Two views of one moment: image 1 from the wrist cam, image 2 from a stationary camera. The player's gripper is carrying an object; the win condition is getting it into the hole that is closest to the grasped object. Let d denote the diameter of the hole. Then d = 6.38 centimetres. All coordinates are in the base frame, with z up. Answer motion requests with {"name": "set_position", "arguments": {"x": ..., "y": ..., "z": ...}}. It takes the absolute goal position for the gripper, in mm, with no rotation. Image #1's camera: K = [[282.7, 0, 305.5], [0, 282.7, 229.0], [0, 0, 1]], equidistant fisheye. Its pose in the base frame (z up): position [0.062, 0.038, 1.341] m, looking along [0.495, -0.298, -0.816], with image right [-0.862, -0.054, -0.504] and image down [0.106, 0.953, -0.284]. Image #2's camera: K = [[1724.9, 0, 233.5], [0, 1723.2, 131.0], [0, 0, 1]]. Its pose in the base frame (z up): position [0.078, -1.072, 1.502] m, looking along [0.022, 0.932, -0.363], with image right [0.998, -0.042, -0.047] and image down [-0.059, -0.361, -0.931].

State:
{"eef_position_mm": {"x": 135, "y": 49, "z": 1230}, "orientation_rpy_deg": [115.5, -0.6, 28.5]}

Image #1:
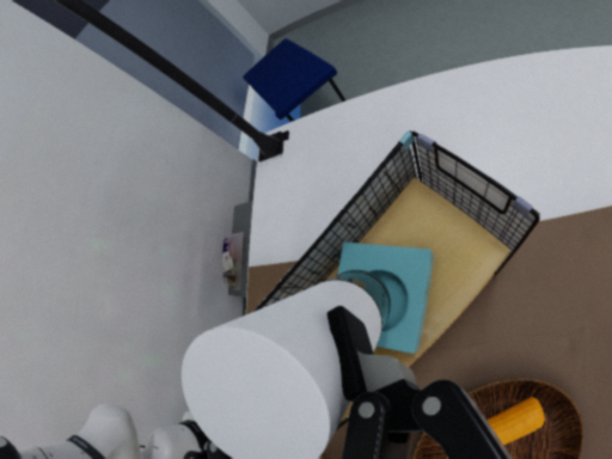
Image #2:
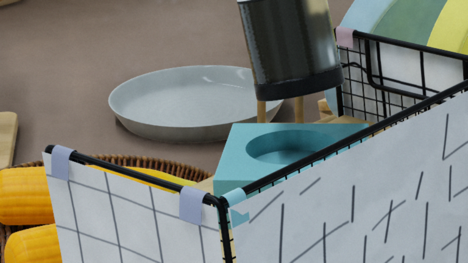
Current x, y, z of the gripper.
{"x": 135, "y": 49, "z": 1230}
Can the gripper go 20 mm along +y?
{"name": "set_position", "arguments": {"x": 135, "y": 69, "z": 1230}}
